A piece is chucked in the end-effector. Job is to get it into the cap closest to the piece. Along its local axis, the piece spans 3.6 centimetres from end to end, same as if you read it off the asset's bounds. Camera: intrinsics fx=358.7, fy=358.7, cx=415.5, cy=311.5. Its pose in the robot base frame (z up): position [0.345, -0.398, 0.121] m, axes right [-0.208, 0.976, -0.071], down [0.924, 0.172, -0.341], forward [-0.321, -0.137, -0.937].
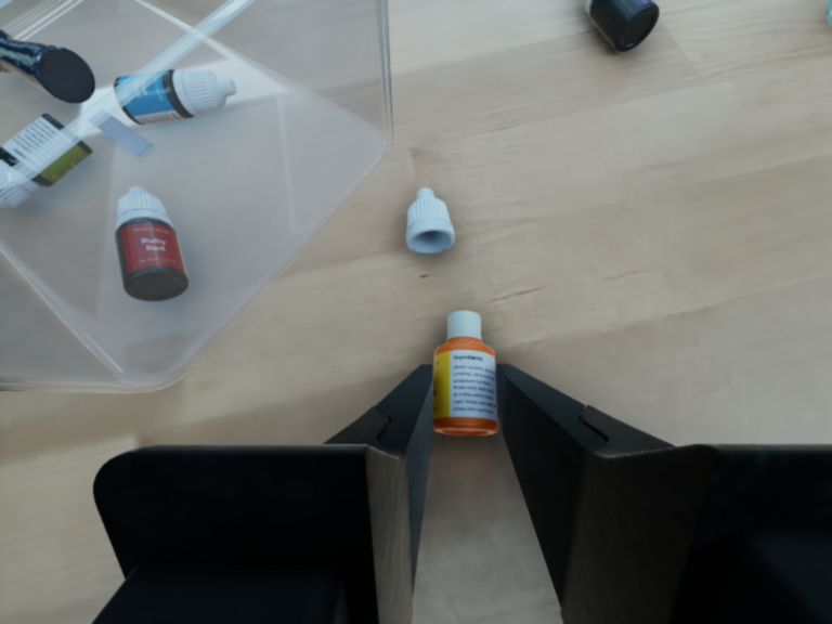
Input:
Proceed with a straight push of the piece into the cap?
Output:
Not yet. Tilt the piece's rear end 7° to the right and 6° further from the camera, pivoting on its leading end. Move the piece 7.7 mm to the left and 2.1 mm nearer to the camera. Then guide it straight in.
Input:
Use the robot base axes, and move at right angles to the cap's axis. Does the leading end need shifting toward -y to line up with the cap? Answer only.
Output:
yes
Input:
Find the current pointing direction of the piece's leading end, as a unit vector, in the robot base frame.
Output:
[-0.98, -0.17, -0.10]
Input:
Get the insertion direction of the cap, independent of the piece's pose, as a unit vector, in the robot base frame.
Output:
[-0.95, -0.30, 0.00]
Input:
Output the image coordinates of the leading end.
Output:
(463, 317)
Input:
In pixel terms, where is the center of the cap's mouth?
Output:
(430, 242)
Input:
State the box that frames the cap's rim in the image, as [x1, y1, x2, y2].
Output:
[410, 230, 451, 252]
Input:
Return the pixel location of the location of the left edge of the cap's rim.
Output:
(410, 245)
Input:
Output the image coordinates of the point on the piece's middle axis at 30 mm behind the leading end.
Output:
(464, 410)
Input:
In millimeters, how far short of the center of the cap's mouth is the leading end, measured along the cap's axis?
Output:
28.7 mm
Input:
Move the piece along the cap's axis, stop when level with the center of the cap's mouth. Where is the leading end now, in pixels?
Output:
(452, 242)
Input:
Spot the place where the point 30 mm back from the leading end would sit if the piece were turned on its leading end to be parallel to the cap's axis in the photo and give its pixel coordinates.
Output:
(477, 411)
